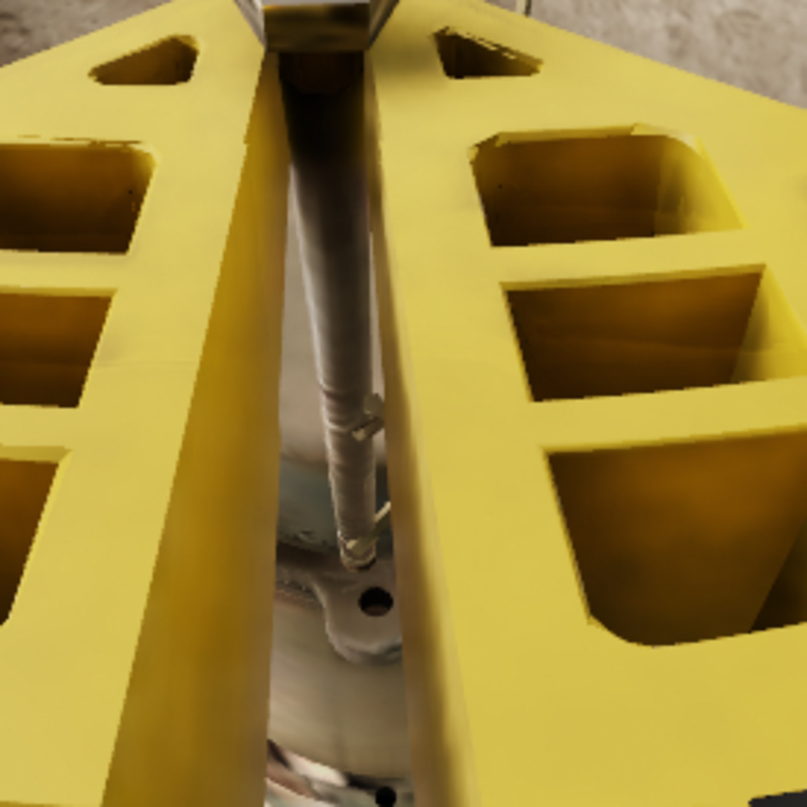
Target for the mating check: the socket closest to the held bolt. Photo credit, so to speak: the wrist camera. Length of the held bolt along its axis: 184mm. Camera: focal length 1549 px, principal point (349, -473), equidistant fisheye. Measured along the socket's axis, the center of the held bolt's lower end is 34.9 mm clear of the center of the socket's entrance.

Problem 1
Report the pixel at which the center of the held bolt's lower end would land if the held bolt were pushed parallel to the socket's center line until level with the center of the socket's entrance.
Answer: (364, 624)

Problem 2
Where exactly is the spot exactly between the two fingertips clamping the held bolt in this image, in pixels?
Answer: (323, 48)

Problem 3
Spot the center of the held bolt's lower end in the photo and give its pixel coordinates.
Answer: (358, 557)

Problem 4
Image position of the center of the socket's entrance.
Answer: (375, 602)

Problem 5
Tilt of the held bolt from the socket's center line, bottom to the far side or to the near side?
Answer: Far side

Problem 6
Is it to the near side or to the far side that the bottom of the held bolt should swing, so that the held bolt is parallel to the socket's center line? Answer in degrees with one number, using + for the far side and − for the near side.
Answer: -11

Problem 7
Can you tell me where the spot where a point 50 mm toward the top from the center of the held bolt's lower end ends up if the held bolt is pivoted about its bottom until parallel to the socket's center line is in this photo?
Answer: (348, 426)

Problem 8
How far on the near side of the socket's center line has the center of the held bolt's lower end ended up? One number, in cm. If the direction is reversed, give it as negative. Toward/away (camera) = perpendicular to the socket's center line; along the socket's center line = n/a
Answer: 0.43

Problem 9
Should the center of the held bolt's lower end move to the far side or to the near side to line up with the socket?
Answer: Far side

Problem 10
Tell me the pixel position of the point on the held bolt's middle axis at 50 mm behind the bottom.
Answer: (353, 491)

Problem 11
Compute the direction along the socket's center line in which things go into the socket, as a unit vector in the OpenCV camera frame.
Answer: [0.03, 0.86, 0.51]
